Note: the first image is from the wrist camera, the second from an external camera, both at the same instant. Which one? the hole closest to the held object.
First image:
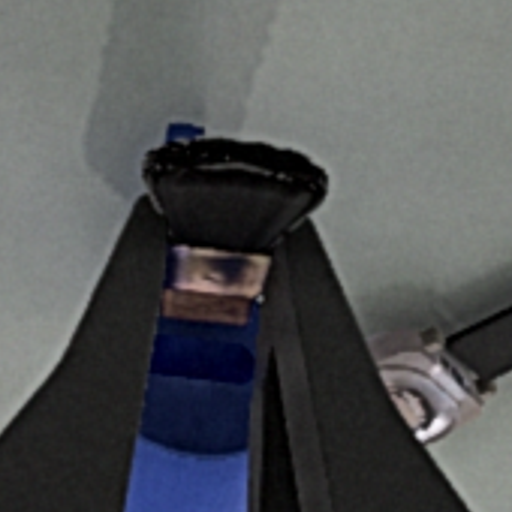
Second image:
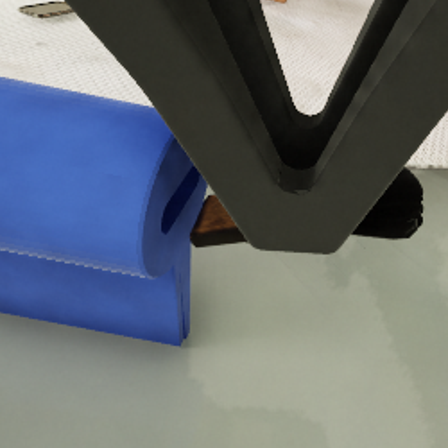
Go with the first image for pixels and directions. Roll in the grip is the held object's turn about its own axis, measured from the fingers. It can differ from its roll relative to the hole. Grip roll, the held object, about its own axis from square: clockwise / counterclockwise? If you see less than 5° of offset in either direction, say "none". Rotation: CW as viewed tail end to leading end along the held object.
none
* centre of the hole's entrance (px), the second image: (182, 194)
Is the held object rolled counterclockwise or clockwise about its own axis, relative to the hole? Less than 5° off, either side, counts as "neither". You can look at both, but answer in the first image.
neither
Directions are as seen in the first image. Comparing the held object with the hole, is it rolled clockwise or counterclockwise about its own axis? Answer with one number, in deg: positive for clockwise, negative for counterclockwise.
3
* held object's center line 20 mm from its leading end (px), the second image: (307, 207)
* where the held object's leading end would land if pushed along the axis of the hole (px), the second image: (181, 216)
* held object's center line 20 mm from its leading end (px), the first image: (219, 243)
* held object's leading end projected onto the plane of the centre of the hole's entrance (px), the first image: (198, 328)
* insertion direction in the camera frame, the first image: [-0.19, 0.75, 0.64]
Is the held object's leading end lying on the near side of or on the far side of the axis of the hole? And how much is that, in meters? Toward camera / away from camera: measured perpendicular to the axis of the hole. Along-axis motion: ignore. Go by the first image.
0.0048 m to the far side
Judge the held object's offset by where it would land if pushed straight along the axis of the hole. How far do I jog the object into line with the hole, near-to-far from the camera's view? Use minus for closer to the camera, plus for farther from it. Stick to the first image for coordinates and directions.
-4.8 mm
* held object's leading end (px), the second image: (199, 220)
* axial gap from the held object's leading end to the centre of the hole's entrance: 0.0033 m
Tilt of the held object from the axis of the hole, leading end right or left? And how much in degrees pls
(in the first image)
2° right
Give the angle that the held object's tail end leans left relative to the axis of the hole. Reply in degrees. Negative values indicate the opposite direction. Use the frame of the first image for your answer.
2
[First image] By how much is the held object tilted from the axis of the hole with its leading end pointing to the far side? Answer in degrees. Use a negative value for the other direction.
19
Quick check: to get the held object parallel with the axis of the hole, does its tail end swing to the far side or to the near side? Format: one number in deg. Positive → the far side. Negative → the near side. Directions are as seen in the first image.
19
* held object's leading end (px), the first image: (204, 312)
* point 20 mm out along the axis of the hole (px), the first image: (230, 250)
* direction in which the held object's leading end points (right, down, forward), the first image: [-0.06, 0.53, 0.85]
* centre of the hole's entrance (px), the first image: (193, 358)
